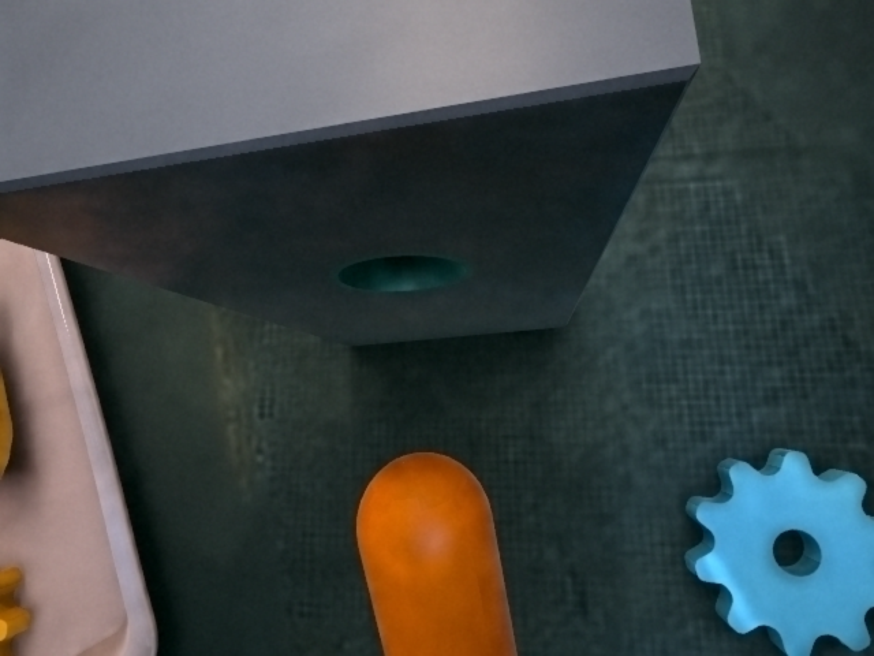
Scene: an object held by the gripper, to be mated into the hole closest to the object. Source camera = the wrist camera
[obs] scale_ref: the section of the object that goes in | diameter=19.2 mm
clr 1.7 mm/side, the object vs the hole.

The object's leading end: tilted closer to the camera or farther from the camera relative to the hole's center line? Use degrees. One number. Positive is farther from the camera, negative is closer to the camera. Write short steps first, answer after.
If it were straight, the object would be seen about 95° from end-on
It's seen about 115° from end-on
Its tail end leans 115 - 95 = 20° farther from the camera, so its leading end points closer to the camera
=> -20
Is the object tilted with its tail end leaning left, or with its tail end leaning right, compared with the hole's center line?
right
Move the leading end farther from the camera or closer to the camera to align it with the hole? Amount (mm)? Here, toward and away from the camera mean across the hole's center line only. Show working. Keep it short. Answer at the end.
Leading end at [411, 459], hole at [402, 275]
Gap along the axis ≈ 29.8 mm
Pushed straight in, it lands at [399, 247]
Its miss has a component of 28.4 px closer to the camera
Scale that way ≈ 1.83 px/mm
Offset = 28.4 / 1.83 = 15.5 mm
=> farther, 15.5 mm
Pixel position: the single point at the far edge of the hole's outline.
[403, 290]
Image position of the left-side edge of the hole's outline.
[337, 278]
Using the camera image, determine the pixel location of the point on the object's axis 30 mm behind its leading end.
[450, 645]
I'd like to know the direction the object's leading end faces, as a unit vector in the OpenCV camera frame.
[-0.18, -0.96, -0.20]
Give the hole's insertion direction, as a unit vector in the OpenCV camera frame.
[-0.07, -0.99, 0.16]
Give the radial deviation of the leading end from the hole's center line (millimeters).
15.5 mm
